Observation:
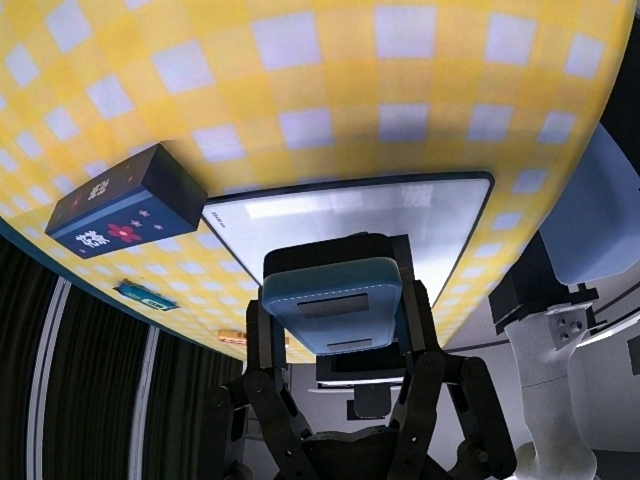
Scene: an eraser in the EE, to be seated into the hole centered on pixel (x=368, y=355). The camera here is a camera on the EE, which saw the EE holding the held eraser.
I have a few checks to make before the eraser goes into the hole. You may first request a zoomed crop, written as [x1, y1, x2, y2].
[230, 210, 430, 410]
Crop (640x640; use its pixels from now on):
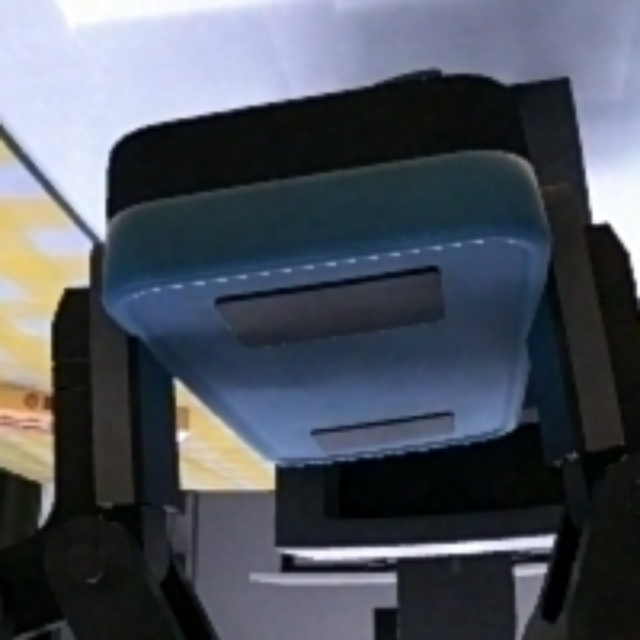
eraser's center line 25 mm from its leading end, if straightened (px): (366, 382)
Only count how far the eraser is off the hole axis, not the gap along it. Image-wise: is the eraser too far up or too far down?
Too far up
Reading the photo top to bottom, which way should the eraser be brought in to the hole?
Toward the bottom
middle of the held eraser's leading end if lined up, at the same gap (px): (440, 460)
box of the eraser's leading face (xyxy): [285, 346, 494, 467]
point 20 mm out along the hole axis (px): (433, 451)
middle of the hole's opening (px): (444, 465)
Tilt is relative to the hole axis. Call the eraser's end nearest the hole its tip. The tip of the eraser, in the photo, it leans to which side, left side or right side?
left
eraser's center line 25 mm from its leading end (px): (377, 377)
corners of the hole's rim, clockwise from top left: (323, 424), (563, 404), (571, 503), (323, 520)
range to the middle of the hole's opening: 21.8 cm
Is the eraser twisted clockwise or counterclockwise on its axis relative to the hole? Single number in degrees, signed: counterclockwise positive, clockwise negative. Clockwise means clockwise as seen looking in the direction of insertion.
5
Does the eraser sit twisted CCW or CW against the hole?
It sits twisted 5° CCW.
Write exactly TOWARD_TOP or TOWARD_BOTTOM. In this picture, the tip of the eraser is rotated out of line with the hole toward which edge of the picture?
TOWARD_BOTTOM
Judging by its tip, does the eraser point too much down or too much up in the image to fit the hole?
down
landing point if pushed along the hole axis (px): (393, 414)
